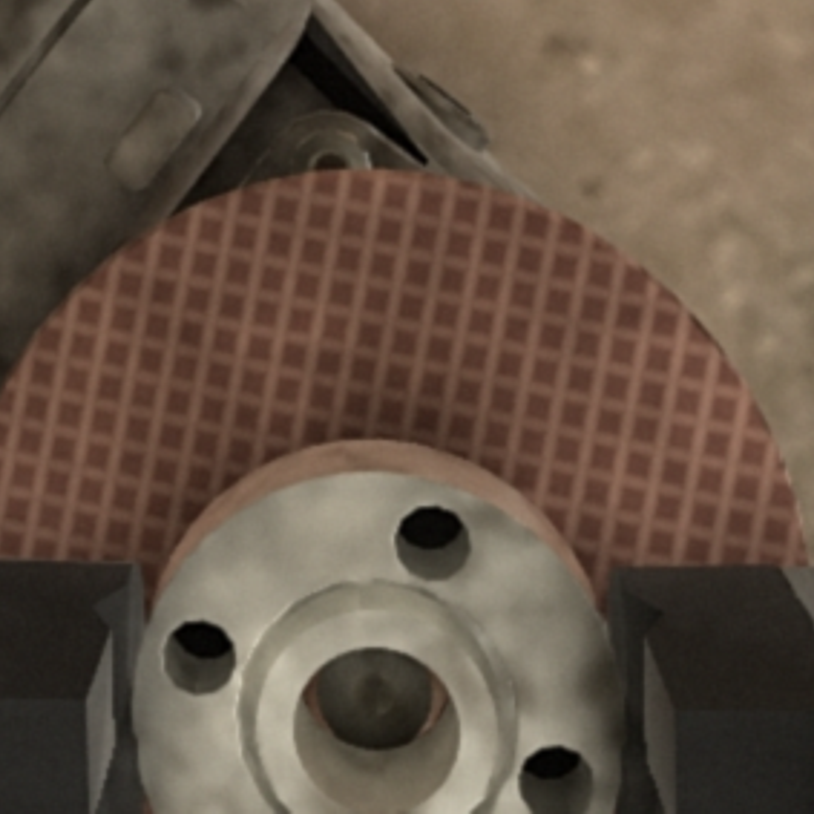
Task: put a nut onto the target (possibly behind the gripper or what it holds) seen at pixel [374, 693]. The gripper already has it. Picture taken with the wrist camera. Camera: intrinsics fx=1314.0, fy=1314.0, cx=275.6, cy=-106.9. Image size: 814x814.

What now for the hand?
Shift the nut 2.2 mm further from the camera. Then push it straight on.
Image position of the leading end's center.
(375, 672)
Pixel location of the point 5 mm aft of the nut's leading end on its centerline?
(376, 720)
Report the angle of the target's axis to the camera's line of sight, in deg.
30
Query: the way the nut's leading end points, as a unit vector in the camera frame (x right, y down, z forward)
[0.06, 0.01, 1.00]
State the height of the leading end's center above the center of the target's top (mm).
1.4
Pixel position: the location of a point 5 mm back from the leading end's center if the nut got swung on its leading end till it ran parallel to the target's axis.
(376, 719)
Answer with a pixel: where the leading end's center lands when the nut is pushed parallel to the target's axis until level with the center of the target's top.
(374, 660)
